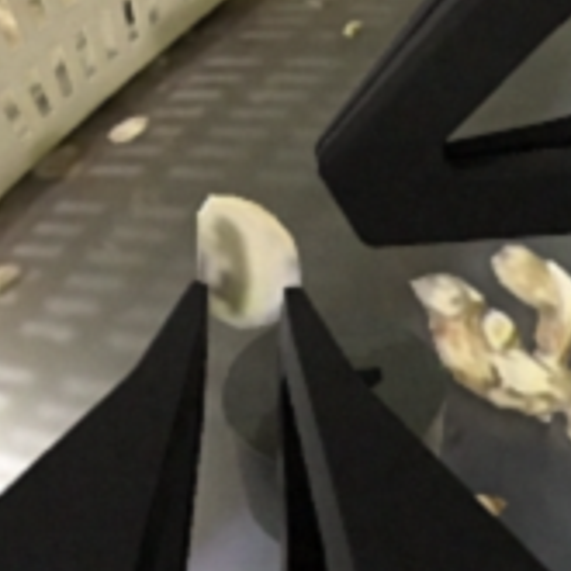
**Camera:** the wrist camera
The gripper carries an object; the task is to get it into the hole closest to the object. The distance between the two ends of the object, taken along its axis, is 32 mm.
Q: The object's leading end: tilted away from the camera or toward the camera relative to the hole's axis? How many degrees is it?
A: Away, 11°
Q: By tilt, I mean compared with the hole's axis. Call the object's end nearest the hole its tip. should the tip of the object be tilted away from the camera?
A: no
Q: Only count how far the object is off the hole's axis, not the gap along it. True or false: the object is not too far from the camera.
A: True
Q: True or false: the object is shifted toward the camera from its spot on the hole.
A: True
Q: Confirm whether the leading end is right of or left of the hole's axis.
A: Left
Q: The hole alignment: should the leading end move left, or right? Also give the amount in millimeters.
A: Right, 14.0 mm
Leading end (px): (255,325)
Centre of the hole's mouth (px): (333,381)
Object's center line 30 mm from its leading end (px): (234,203)
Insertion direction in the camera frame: [0.16, 0.81, 0.56]
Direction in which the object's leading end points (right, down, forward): [0.14, 0.70, 0.70]
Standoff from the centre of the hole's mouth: 23.4 mm
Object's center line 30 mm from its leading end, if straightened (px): (230,184)
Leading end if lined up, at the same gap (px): (326,297)
